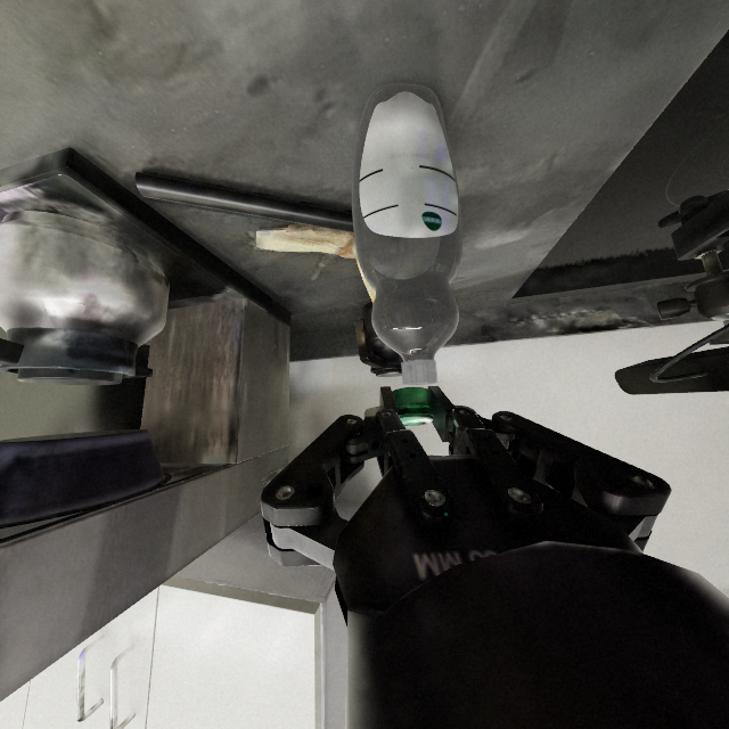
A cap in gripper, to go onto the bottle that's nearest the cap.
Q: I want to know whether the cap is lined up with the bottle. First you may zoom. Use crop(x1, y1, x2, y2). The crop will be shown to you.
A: crop(340, 330, 460, 450)
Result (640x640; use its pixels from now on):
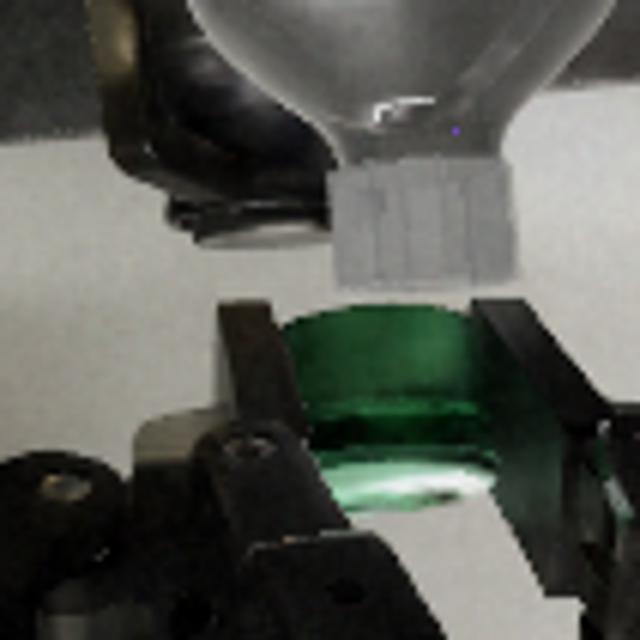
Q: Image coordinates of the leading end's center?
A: (366, 342)
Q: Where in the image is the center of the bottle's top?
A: (429, 287)
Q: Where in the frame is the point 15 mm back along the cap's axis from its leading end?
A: (379, 452)
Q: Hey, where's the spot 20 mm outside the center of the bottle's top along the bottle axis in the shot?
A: (441, 439)
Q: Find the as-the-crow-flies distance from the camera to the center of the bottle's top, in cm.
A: 17.5 cm
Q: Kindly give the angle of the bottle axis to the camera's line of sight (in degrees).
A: 86°
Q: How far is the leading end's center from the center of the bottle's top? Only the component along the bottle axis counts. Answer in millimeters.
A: 6.9 mm
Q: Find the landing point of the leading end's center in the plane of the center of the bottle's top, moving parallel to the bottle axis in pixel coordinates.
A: (362, 291)
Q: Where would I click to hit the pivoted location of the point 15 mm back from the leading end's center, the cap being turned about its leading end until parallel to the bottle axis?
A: (374, 456)
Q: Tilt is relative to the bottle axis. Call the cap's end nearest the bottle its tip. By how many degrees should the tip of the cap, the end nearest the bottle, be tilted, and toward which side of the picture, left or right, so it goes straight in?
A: 3° to the right
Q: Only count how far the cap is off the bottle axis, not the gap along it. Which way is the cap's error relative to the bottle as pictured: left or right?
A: Left
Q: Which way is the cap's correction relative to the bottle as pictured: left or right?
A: Right
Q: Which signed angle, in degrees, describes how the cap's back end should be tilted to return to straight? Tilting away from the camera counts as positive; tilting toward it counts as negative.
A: +17°
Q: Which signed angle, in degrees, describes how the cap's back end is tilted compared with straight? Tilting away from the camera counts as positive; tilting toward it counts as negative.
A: -17°
